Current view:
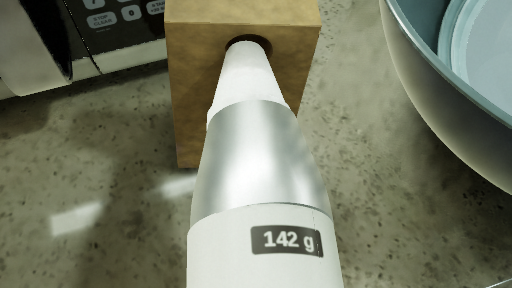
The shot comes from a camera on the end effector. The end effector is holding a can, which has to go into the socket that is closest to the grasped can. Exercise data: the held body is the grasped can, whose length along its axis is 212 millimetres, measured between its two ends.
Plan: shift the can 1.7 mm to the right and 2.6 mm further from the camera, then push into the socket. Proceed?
Yes. It's already straight, so go ahead.
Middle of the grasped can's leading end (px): [245, 51]
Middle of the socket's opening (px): [248, 51]
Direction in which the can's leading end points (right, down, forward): [-0.07, -0.84, 0.54]
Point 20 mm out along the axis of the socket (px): [251, 83]
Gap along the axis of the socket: 2.1 mm
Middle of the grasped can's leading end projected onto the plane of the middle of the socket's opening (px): [244, 47]
